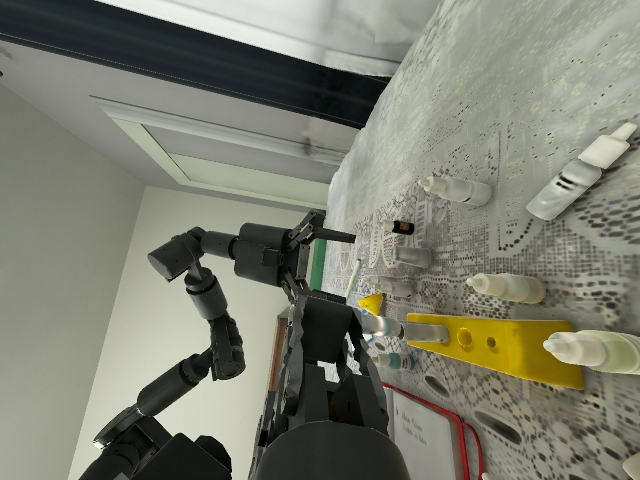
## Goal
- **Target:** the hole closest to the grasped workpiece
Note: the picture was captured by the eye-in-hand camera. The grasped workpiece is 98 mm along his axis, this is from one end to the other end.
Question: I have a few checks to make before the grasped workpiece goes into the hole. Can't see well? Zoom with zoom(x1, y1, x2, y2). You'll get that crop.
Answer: zoom(370, 260, 520, 410)
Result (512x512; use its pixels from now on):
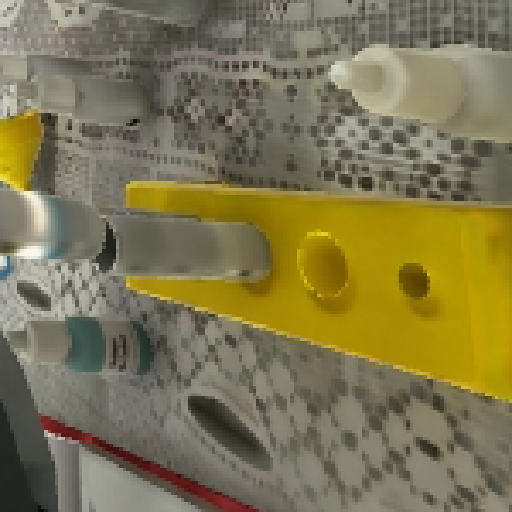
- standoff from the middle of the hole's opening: 66.2 mm
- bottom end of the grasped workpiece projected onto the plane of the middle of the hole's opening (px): [312, 252]
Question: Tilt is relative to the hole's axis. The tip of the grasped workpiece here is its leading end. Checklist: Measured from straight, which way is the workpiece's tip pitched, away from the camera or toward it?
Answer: The tip is pitched 9° away from the camera.
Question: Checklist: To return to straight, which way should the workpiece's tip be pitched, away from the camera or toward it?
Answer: The tip should be pitched 9° toward the camera.
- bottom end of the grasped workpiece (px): [92, 232]
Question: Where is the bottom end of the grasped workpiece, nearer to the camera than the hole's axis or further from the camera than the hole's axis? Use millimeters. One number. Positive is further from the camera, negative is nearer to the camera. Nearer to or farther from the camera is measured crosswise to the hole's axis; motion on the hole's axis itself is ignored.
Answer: 3.0
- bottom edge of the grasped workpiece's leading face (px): [92, 259]
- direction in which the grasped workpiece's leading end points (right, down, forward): [0.93, 0.21, 0.31]
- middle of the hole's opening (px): [321, 264]
